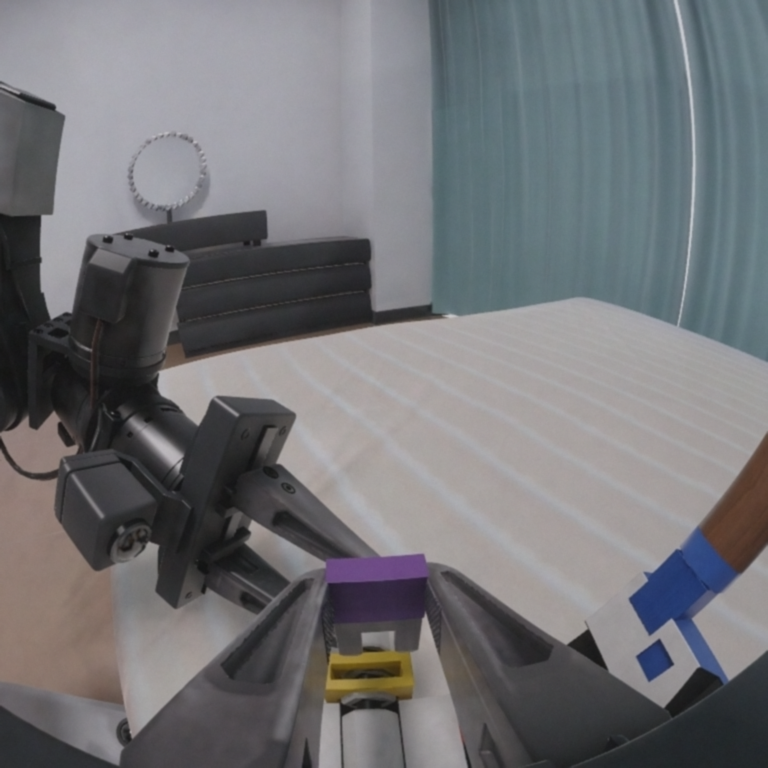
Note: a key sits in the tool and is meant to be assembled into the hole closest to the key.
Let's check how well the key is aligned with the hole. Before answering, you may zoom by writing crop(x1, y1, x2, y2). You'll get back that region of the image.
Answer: crop(290, 530, 460, 700)
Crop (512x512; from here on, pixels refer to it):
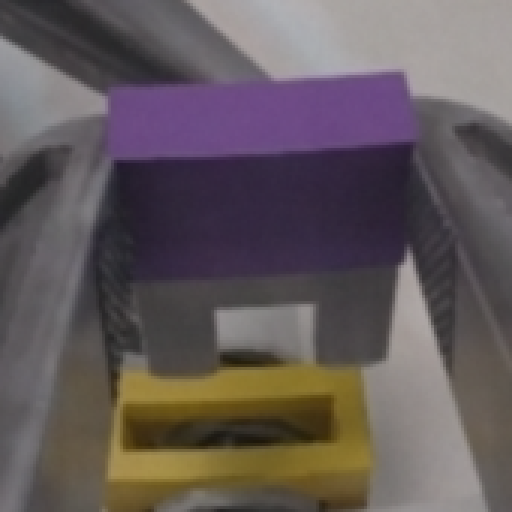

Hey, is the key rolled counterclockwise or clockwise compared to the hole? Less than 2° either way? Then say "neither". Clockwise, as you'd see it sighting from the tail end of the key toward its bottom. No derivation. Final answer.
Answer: neither

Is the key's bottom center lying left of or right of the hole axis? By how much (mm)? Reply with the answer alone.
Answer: 4.6 mm right

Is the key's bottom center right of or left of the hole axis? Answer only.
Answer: right

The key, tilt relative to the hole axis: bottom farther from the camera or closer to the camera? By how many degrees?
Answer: 5° closer

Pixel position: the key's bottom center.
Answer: (267, 369)

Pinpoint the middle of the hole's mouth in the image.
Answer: (229, 424)

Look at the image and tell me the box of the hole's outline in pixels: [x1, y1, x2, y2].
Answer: [122, 394, 339, 450]

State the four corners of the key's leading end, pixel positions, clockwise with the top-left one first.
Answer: (157, 363), (373, 349), (377, 370), (157, 384)

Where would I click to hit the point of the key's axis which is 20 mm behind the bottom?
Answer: (264, 269)

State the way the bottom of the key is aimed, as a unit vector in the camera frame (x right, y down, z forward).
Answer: [0.00, 0.94, 0.35]

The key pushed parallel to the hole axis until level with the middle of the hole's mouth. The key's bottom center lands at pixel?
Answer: (269, 426)

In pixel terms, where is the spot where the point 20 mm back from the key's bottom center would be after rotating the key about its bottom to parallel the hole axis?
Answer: (264, 284)
